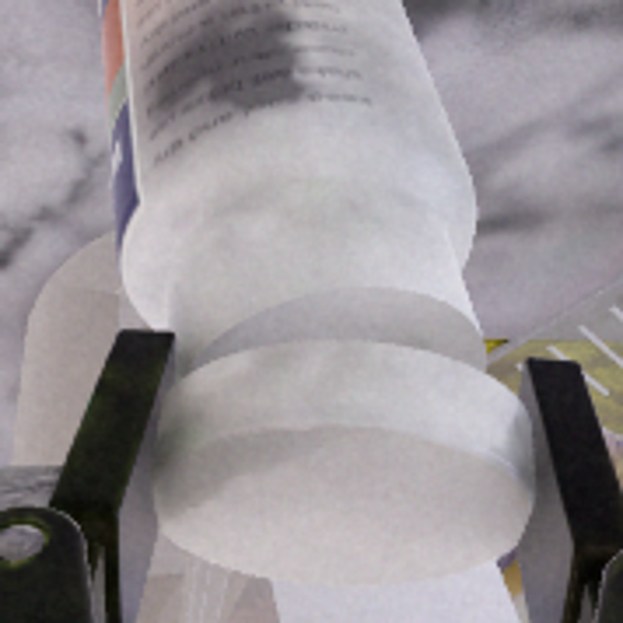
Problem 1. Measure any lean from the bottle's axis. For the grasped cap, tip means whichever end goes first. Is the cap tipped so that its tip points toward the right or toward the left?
Its tip points toward the right.

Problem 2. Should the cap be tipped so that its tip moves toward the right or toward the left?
Its tip should move toward the left.

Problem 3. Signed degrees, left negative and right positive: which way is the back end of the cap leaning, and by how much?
-13°

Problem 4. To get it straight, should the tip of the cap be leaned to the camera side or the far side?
Lean it 5° to the far side.
